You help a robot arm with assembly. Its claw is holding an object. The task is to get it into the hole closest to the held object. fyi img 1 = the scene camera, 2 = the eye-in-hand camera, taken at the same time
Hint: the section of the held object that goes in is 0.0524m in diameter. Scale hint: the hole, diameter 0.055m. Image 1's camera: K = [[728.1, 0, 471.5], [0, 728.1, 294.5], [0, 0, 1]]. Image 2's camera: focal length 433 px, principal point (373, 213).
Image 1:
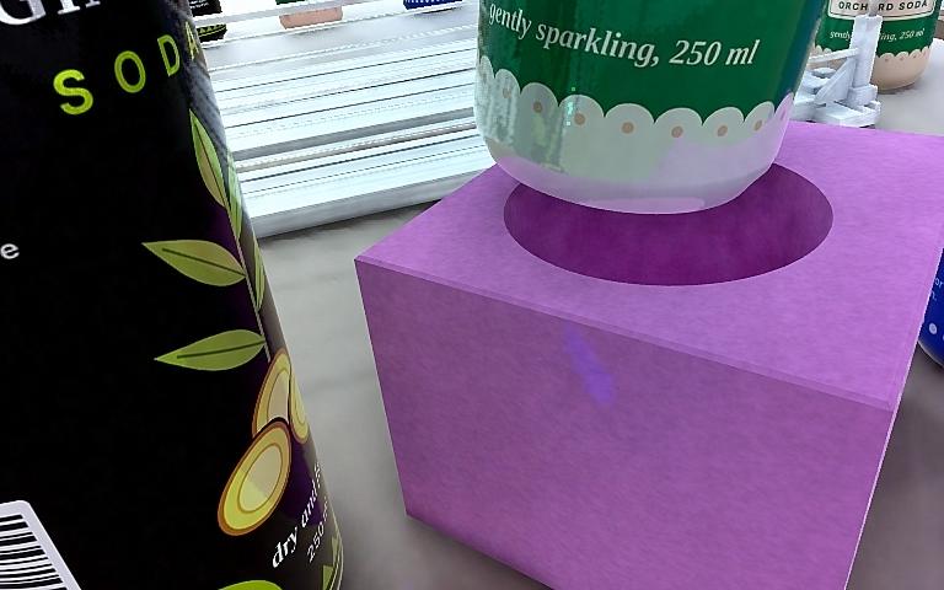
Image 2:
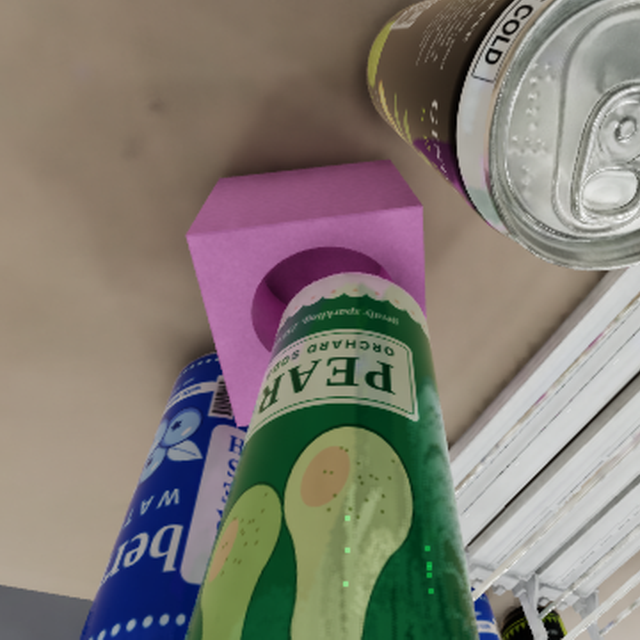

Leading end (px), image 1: (616, 154)
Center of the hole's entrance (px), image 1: (659, 203)
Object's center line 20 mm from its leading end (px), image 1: (637, 41)
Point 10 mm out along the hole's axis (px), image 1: (662, 149)
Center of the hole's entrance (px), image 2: (326, 312)
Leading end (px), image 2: (354, 324)
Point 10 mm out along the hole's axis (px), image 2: (328, 328)
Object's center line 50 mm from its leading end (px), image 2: (346, 451)
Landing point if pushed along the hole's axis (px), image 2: (352, 314)
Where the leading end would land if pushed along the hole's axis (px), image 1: (615, 189)

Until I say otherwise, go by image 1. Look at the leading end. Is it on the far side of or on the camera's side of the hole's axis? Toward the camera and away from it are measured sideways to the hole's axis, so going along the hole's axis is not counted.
Far side

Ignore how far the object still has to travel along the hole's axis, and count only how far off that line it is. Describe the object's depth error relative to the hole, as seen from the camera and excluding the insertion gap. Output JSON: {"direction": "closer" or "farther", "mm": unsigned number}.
{"direction": "farther", "mm": 6}

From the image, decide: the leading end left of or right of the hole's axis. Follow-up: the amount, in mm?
Left, 8 mm

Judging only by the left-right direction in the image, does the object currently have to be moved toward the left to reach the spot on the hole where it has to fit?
No

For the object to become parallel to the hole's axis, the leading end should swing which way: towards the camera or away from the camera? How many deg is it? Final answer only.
Towards, 1.1°

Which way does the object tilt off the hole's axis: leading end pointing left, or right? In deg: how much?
Left, 9.1°

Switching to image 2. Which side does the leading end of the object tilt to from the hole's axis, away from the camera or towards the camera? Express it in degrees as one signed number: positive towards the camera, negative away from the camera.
+2.5

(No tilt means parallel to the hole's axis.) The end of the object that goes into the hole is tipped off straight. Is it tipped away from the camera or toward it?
toward
